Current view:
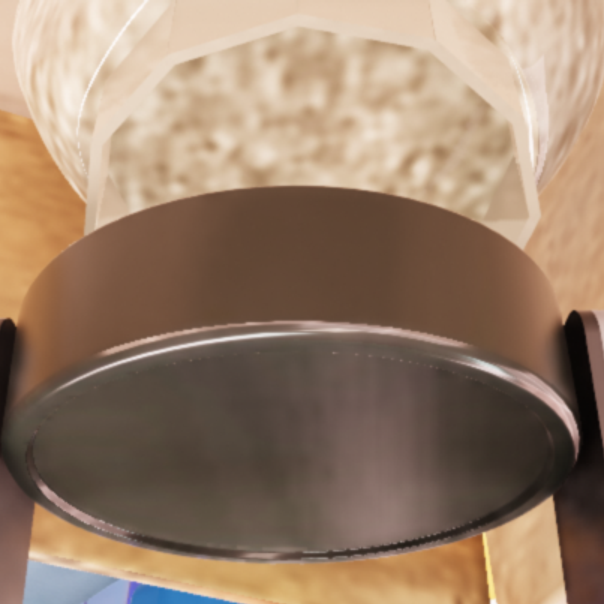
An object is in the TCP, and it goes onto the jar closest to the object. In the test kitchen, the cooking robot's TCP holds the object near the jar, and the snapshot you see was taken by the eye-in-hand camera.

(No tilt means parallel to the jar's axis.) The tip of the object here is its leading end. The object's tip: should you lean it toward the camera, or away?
away
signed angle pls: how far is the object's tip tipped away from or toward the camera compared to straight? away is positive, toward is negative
-12.8°
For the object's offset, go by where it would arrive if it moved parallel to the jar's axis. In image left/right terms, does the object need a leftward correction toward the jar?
No
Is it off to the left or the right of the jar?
left
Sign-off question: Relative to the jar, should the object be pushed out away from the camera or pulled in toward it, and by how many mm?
In toward the camera, 7.0 mm
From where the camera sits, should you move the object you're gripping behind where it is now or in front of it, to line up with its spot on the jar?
In front
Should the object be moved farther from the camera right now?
No
